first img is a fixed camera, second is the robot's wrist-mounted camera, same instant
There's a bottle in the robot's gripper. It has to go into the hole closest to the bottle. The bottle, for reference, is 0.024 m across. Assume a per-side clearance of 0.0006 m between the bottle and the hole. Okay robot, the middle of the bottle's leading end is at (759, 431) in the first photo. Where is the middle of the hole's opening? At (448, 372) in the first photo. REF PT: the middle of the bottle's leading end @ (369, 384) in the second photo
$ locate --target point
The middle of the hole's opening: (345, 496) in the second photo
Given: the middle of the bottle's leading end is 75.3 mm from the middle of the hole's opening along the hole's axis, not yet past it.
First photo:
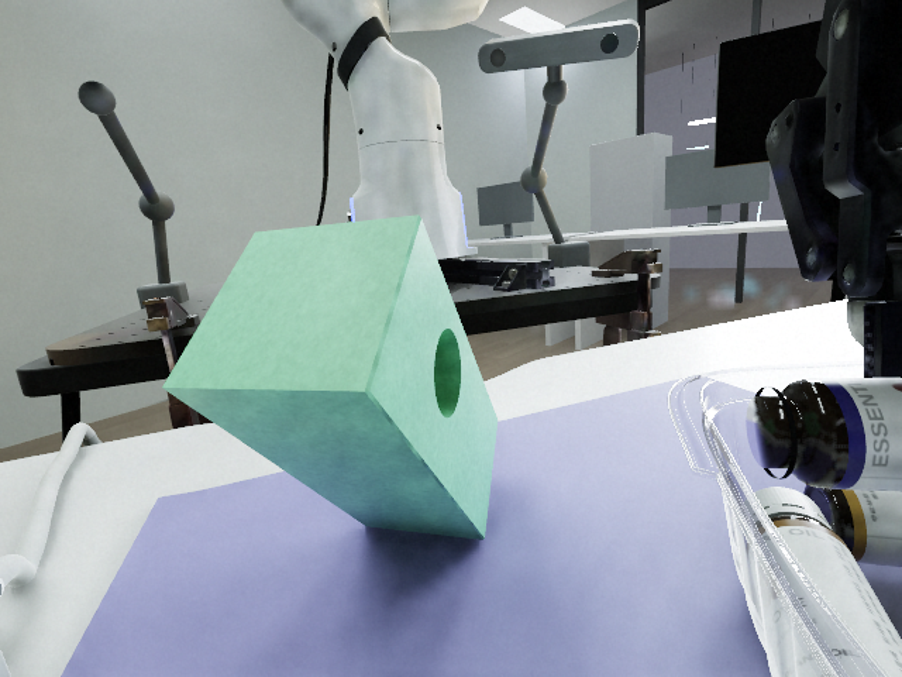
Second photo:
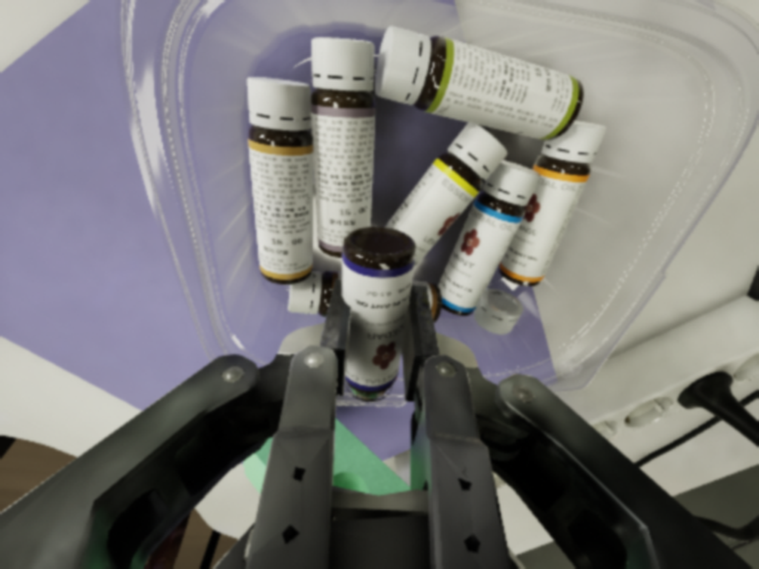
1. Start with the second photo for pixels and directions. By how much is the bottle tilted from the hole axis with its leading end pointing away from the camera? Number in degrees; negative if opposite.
1

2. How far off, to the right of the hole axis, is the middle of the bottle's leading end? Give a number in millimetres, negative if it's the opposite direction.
2.0

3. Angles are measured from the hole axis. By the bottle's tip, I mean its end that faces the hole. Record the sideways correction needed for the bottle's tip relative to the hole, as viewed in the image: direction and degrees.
Left, 4°

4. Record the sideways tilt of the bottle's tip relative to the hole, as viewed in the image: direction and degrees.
Right, 4°

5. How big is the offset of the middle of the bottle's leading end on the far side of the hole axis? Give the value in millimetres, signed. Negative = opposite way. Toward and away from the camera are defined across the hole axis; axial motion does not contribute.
13.0

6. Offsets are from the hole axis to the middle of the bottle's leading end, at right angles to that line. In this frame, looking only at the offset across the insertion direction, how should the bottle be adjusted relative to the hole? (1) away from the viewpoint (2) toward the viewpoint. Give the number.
2

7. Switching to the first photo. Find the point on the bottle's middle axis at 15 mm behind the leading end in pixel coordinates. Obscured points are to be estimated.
(836, 432)

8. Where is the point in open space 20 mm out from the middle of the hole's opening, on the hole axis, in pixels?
(519, 373)

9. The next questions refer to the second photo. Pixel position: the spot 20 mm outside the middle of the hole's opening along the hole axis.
(348, 477)

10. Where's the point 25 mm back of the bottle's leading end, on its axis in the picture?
(372, 343)

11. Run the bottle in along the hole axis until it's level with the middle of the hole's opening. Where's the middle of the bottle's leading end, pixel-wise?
(353, 472)

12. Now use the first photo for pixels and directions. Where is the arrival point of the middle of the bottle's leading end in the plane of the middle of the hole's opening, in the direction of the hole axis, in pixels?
(447, 420)

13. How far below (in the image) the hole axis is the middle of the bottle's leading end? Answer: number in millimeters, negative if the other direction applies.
13.1

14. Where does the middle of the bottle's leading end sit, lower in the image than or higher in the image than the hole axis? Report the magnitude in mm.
Lower, 13.1 mm
